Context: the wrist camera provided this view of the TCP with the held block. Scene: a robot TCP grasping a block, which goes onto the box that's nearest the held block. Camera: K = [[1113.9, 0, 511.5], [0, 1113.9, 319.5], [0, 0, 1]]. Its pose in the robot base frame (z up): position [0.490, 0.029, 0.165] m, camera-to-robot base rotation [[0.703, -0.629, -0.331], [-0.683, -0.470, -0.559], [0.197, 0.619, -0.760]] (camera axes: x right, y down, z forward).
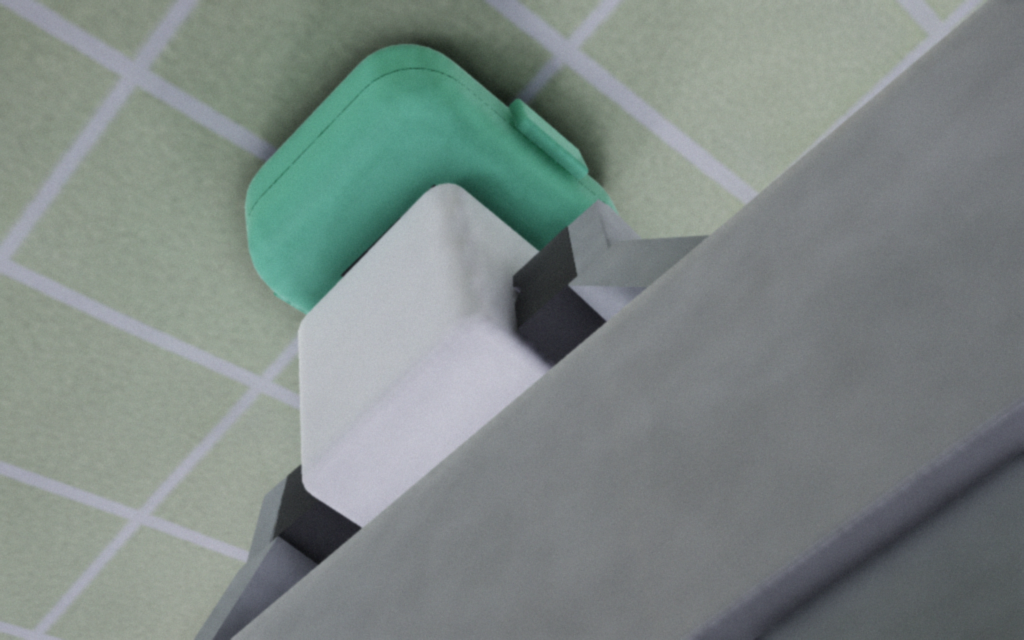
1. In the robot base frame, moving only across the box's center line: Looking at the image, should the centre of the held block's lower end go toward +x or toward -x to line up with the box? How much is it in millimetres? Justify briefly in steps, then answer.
Move to the right ≈ 2.4 mm, along [0.82, -0.57, 0.00]
Move further from the camera ≈ -2.6 mm, along [-0.57, -0.82, 0.00]
x: 2.4 × 0.82 + -2.6 × -0.57 = 3.4 mm
Answer: +x, 3.4 mm
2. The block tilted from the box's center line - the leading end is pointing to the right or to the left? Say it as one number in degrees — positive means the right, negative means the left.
2
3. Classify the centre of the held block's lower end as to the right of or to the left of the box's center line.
left
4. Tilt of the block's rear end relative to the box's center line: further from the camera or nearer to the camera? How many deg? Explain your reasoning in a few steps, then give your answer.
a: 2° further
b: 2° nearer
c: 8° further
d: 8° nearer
If it were straight, the block would be seen about 40° from end-on
It's seen about 32° from end-on
Its rear end leans 40 - 32 = 8° nearer to the camera, so its leading end points further from the camera
Answer: d
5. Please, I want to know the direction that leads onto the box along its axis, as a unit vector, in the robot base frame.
[0.00, 0.00, -1.00]
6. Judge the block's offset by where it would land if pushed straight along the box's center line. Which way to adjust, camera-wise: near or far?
Near.
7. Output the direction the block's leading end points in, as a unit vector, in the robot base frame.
[-0.04, -0.13, -0.99]
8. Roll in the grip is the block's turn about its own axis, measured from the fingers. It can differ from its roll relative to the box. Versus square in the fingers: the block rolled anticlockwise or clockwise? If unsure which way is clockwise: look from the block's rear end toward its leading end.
anticlockwise
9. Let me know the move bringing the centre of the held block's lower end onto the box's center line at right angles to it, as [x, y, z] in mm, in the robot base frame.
[3.4, 0.8, 0.0]
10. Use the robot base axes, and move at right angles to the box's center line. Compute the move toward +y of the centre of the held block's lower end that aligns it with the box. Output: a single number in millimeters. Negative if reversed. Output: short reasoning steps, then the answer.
Move to the right ≈ 2.4 mm, along [0.82, -0.57, 0.00]
Move further from the camera ≈ -2.6 mm, along [-0.57, -0.82, 0.00]
y: 2.4 × -0.57 + -2.6 × -0.82 = 0.8 mm
Answer: 0.8
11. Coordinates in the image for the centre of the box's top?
x=455, y=278
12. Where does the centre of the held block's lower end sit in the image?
x=448, y=318
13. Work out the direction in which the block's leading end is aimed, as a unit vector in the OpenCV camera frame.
[-0.13, -0.53, 0.84]
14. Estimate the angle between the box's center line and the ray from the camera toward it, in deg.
38°
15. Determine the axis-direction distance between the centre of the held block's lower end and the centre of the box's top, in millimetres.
5.3 mm
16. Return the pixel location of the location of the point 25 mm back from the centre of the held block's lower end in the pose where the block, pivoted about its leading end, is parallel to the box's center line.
x=478, y=440
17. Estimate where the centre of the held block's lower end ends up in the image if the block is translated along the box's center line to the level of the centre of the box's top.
x=443, y=296
